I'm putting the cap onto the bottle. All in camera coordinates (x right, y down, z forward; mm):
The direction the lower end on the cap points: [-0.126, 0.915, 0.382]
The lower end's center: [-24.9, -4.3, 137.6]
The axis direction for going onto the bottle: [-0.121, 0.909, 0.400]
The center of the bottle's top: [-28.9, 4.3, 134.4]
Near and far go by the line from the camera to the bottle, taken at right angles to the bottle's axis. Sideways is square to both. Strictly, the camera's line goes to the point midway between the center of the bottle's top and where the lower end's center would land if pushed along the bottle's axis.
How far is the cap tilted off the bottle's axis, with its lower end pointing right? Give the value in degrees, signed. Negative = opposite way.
-0.5
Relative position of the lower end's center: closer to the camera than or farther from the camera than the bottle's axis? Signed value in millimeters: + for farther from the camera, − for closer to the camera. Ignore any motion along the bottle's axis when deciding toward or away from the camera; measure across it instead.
6
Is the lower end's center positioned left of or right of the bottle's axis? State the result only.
right
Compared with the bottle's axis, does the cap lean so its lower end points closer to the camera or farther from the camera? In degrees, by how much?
closer, 1.0°
